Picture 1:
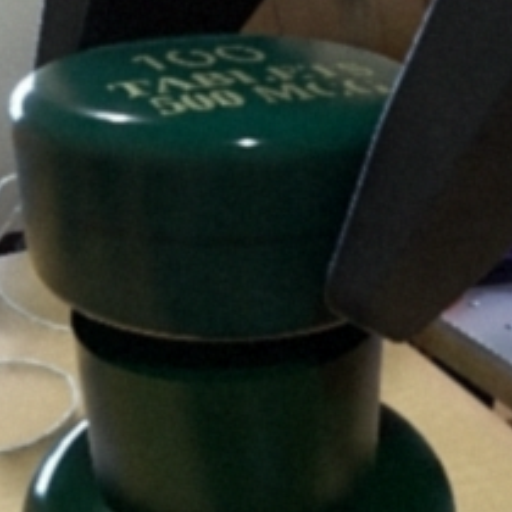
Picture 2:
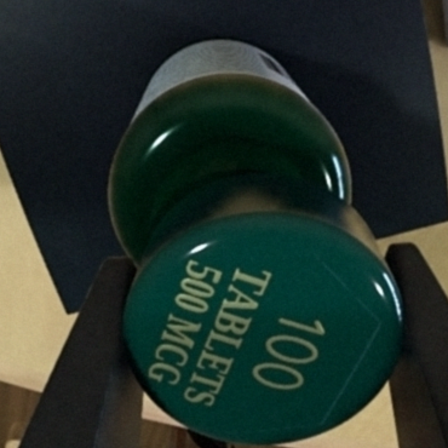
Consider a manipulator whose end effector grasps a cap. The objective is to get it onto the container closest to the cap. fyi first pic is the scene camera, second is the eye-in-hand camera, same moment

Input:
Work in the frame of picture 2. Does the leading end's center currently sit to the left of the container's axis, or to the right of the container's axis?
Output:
Right
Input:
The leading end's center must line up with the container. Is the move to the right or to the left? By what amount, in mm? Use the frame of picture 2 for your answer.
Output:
3.2 mm left
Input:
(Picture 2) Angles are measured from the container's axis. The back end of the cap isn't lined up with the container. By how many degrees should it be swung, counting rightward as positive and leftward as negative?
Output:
+4°
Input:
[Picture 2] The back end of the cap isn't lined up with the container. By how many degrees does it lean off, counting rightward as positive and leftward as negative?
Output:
-4°
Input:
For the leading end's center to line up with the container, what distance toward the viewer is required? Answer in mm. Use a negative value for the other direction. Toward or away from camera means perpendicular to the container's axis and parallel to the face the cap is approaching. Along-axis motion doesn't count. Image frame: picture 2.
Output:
3.6
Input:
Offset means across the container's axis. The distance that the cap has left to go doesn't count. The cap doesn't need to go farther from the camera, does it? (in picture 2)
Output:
No, it doesn't.
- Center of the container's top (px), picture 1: [226, 299]
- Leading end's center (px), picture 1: [224, 241]
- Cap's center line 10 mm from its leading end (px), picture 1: [223, 148]
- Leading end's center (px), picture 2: [261, 285]
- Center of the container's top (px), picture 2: [237, 257]
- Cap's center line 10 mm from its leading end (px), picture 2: [263, 319]
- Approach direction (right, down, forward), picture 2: [-0.05, -0.40, 0.91]
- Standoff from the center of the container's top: 4.2 mm
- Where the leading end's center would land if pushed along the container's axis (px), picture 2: [259, 273]
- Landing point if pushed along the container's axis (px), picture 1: [226, 278]
